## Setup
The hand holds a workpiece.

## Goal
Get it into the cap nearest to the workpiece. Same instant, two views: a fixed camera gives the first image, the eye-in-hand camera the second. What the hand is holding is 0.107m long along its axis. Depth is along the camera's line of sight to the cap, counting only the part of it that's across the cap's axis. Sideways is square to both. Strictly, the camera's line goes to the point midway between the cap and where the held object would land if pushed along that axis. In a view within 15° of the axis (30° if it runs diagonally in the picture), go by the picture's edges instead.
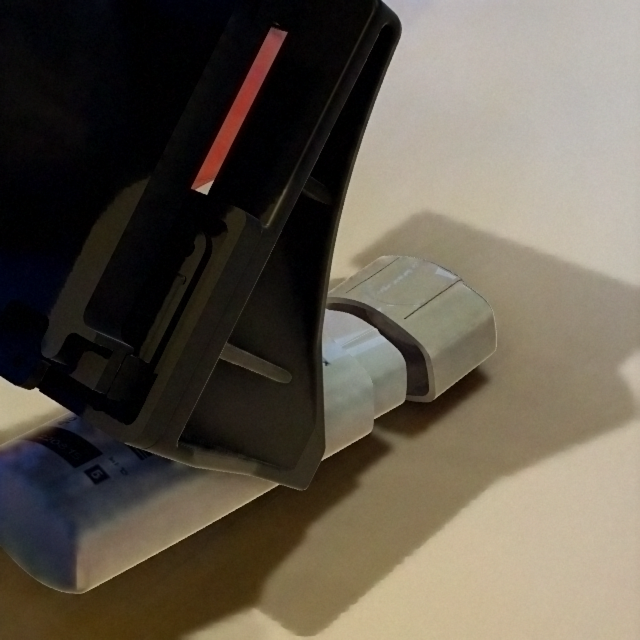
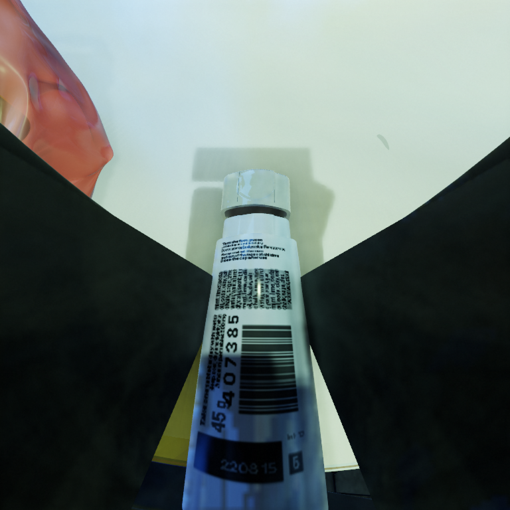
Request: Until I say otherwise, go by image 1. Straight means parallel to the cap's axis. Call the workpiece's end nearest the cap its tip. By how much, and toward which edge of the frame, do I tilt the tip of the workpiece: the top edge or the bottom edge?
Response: 7° toward the top edge
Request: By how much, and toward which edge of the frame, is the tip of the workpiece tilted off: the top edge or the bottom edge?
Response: 7° toward the bottom edge
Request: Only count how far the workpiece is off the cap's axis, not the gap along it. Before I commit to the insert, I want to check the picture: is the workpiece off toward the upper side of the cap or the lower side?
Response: It's off toward the upper side in the picture.
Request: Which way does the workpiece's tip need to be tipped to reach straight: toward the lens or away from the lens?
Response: Toward the lens, by 8°.
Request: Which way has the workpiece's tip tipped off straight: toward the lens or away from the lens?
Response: Away from the lens, by 8°.
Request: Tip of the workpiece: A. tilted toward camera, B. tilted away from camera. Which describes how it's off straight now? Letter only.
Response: B
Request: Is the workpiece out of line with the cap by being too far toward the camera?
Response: Yes
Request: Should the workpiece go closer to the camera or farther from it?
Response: Farther
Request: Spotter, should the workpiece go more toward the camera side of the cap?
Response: No
